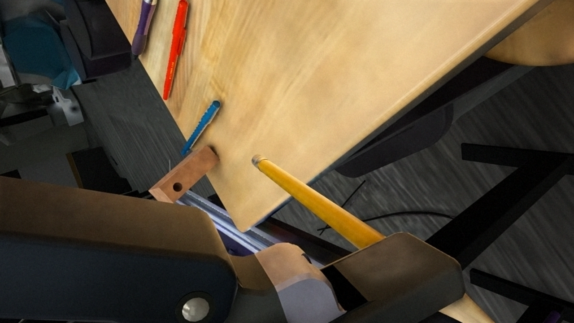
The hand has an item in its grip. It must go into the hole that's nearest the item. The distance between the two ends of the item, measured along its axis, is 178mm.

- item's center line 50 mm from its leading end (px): (284, 179)
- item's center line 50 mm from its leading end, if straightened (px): (304, 147)

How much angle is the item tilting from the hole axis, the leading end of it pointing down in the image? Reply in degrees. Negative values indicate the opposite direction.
-15

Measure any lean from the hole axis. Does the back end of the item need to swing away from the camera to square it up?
Yes

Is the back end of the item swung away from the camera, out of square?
No
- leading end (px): (257, 160)

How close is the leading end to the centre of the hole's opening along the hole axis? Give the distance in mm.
Hard to tell from this far: roughly 161 to 202 mm. A closer look would help.
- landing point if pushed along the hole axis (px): (175, 183)
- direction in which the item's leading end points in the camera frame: [-0.33, -0.19, 0.93]
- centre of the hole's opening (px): (177, 187)

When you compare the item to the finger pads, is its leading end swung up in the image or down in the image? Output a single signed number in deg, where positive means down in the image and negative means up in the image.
0

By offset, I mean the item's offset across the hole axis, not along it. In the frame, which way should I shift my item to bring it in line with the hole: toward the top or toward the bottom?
bottom

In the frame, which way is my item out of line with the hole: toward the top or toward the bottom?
top
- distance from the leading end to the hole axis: 4.4 mm
